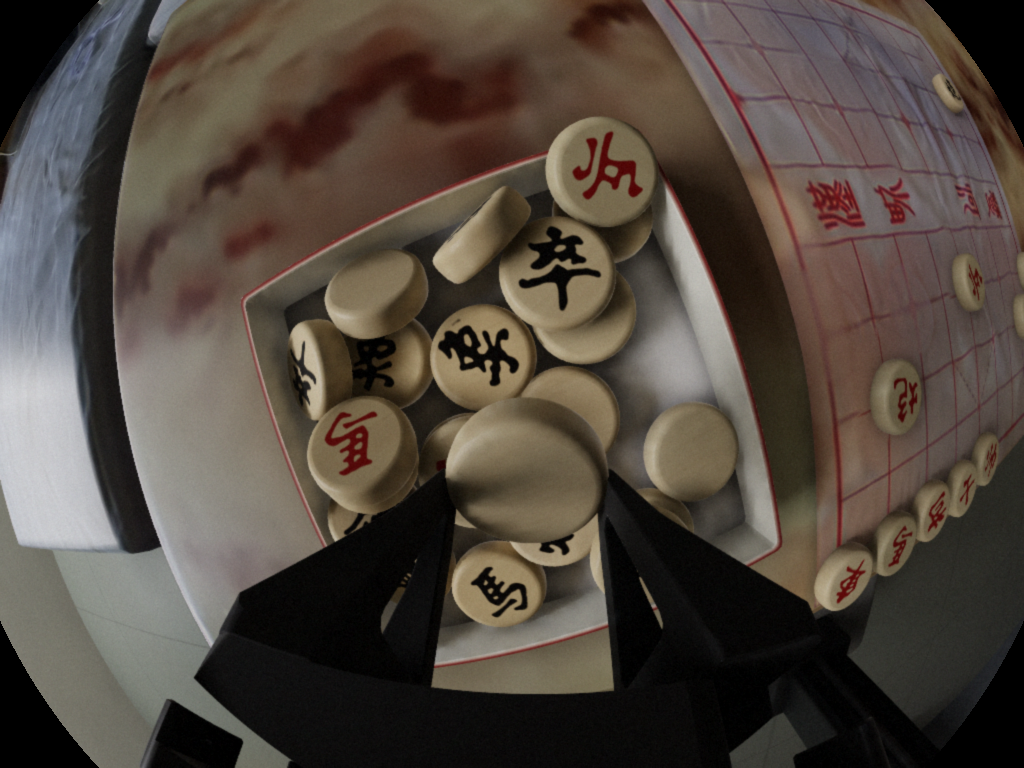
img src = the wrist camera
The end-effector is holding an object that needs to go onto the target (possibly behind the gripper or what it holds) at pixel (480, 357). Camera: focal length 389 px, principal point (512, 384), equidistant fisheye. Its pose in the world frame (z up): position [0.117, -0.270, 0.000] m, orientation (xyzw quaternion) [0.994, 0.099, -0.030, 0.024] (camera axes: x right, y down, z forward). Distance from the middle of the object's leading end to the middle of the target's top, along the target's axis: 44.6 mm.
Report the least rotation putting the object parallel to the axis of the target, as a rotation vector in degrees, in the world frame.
[-23, -3, 0]
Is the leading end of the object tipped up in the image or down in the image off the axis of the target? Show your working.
Leading end at (528, 459)
10 mm back along its center line: (526, 480)
If it were straight, that would be at (527, 467)
The difference has a component of 13.5 px down in the image
At about 3.4 px/mm, that's 13.5 / 3.4 = 4.0 mm
Its back end leans asin(4.0 / 10) = 24° that way, so its leading end points up in the image
Final answer: up
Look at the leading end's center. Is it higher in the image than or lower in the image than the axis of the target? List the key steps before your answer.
Leading end at (528, 459), target at (480, 357)
Gap along the axis ≈ 44.6 mm
Pushed straight on, it lands at (531, 434)
Its miss has a component of 77.3 px down in the image
Scale that way ≈ 2.41 px/mm
Offset = 77.3 / 2.41 = 32.1 mm
Final answer: lower
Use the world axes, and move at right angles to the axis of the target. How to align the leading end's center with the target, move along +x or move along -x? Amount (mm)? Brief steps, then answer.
Move right ≈ -20.9 mm, along [0.98, 0.19, 0.00]
Move down in the image ≈ -32.1 mm, along [0.19, -0.98, 0.00]
x: -20.9 × 0.98 + -32.1 × 0.19 = -26.6 mm
Final answer: -x, 26.6 mm
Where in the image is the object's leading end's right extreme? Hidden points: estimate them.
(601, 460)
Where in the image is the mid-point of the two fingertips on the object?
(526, 484)
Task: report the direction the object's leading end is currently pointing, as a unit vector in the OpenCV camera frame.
[0.09, -0.44, 0.90]
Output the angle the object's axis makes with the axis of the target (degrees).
23 degrees
